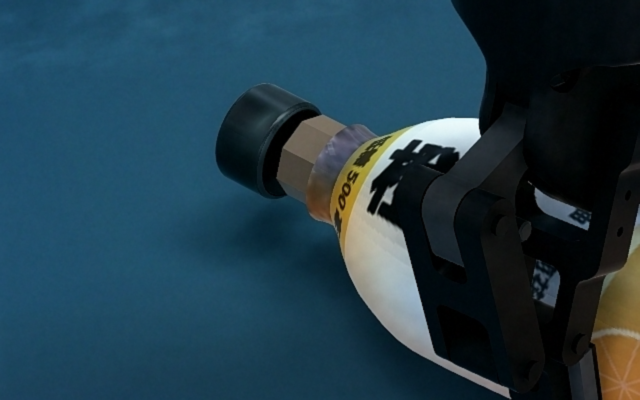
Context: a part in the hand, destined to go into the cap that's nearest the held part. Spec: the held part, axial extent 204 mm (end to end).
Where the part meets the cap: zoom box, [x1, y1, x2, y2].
[230, 60, 400, 230]
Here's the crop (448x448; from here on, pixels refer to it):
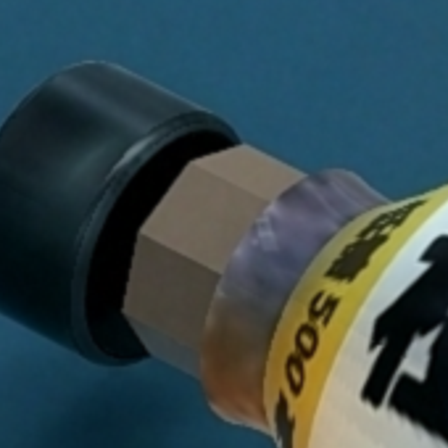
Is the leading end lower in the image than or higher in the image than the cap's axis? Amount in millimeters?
higher, 1 mm
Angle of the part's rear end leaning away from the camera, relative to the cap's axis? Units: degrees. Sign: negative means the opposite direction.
0
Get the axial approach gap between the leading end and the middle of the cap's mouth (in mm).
5 mm
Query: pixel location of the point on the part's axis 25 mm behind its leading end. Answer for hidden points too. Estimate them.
(379, 342)
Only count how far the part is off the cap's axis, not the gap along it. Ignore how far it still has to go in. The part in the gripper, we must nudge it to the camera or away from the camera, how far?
Away from the camera, 2 mm.
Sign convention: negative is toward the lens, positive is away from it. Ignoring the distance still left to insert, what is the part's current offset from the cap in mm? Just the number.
-2
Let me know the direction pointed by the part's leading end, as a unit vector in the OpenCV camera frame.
[-0.76, -0.40, 0.50]
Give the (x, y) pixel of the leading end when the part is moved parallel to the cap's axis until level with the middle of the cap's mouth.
(163, 231)
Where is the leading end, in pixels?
(197, 248)
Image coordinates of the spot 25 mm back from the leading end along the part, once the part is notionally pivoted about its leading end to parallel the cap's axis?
(379, 342)
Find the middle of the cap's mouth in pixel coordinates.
(166, 244)
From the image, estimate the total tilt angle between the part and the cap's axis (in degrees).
0 deg
